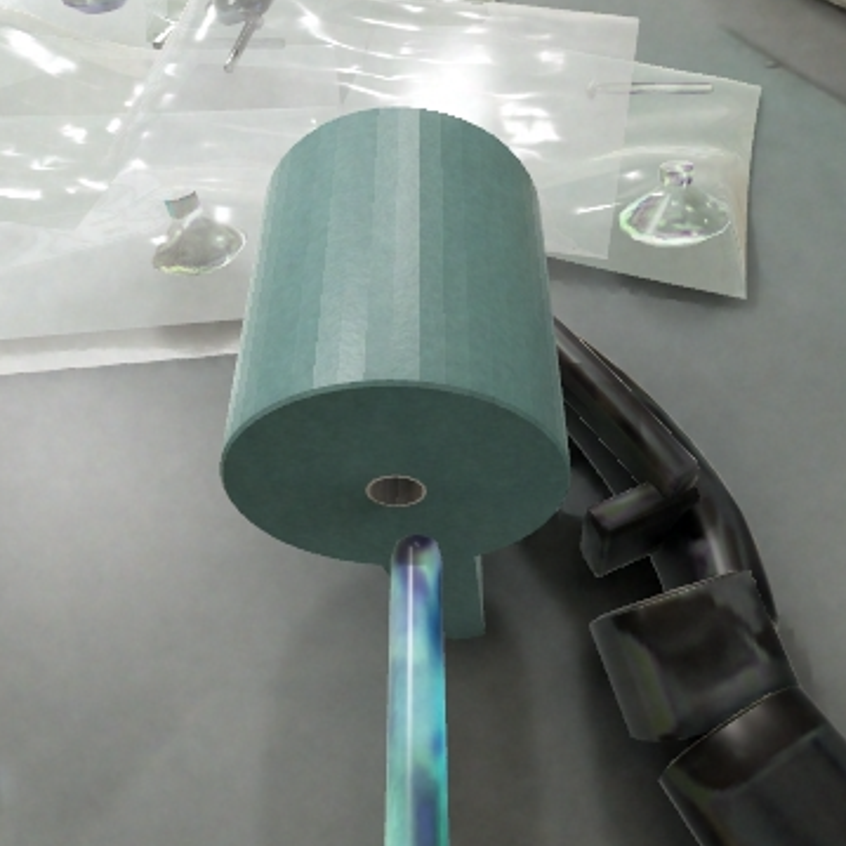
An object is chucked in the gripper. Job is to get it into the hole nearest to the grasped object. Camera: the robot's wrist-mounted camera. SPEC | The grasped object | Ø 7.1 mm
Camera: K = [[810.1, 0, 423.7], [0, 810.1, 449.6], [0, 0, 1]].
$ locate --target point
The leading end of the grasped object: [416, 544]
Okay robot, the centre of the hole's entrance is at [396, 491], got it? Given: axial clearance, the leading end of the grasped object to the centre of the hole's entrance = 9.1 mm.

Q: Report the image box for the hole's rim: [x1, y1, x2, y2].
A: [368, 477, 423, 505]
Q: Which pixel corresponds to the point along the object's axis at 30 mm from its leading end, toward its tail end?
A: [416, 755]
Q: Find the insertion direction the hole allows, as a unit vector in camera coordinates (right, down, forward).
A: [0.00, -0.83, 0.55]
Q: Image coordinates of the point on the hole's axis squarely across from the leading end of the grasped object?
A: [394, 545]
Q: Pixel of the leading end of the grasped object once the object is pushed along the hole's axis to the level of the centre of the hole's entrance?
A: [416, 490]
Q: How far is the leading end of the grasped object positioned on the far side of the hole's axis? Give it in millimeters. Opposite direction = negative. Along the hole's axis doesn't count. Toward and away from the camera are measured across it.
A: 0
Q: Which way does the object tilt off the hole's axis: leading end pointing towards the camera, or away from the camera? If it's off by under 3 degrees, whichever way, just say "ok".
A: away
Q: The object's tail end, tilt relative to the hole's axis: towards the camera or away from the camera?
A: towards
